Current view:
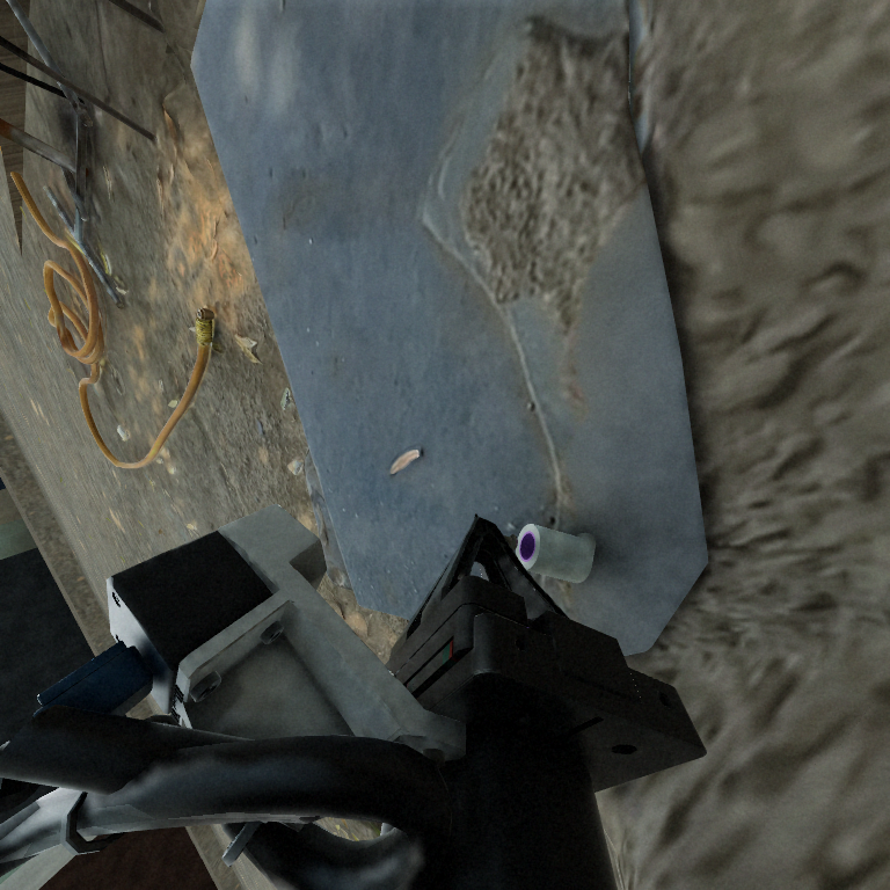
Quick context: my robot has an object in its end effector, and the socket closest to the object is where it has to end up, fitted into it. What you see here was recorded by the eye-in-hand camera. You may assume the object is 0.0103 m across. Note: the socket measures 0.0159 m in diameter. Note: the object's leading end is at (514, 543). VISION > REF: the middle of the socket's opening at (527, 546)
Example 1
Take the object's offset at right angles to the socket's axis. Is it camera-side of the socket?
Yes.
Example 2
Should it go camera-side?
No.
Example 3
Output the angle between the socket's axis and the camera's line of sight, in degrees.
60°
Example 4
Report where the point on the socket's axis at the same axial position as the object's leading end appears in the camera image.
(512, 542)
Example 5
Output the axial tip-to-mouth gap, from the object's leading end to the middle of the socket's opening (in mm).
10.2 mm
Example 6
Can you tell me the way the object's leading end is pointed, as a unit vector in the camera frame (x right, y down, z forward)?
[0.94, 0.29, 0.20]
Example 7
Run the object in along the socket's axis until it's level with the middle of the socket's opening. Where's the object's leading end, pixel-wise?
(529, 547)
